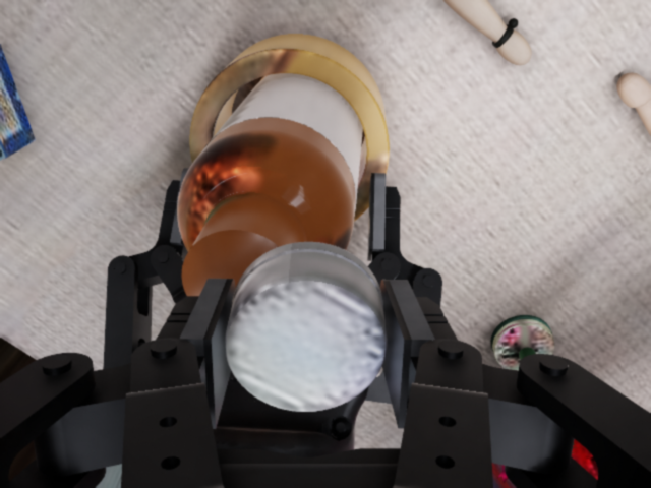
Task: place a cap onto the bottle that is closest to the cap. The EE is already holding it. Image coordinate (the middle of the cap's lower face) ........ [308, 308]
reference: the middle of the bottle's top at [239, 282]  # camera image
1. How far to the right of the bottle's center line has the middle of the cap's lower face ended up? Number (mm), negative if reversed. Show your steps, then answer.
Leading end at [308, 308], bottle at [239, 282]
Gap along the axis ≈ 11.9 mm
Pushed straight on, it lands at [311, 285]
Its miss has a component of 70.6 px to the right
Scale that way ≈ 3.45 px/mm
Offset = 70.6 / 3.45 = 20.5 mm
So: +20.5
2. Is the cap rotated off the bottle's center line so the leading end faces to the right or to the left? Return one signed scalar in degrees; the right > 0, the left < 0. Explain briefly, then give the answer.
Leading end at [308, 308]
10 mm back along its center line: [308, 329]
If it were straight, that would be at [305, 330]
The difference has a component of 2.7 px to the right
At about 3.89 px/mm, that's 2.7 / 3.89 = 0.7 mm
Its rear end leans asin(0.7 / 10) = 4° that way, so its leading end points to the left
So: -4
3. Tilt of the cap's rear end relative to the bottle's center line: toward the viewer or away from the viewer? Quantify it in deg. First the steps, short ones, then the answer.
Leading end at [308, 308]
10 mm back along its center line: [308, 329]
If it were straight, that would be at [305, 330]
The difference has a component of 1.8 px toward the viewer
At about 3.18 px/mm, that's 1.8 / 3.18 = 0.6 mm
Its rear end leans asin(0.6 / 10) = 3° that way, so its leading end points away from the viewer
So: 3 deg toward
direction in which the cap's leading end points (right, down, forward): [-0.03, -0.43, 0.90]
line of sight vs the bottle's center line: 33 deg
